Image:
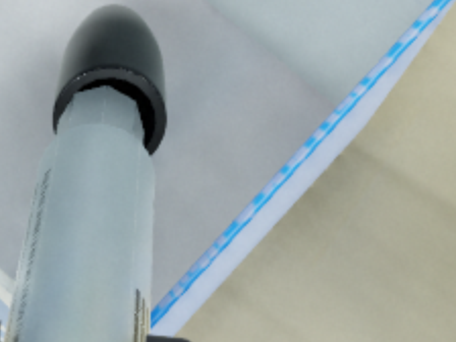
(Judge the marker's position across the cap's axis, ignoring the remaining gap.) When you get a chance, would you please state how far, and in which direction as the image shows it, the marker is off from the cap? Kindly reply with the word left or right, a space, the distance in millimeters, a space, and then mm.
left 1.5 mm
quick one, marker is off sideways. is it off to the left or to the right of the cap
to the left
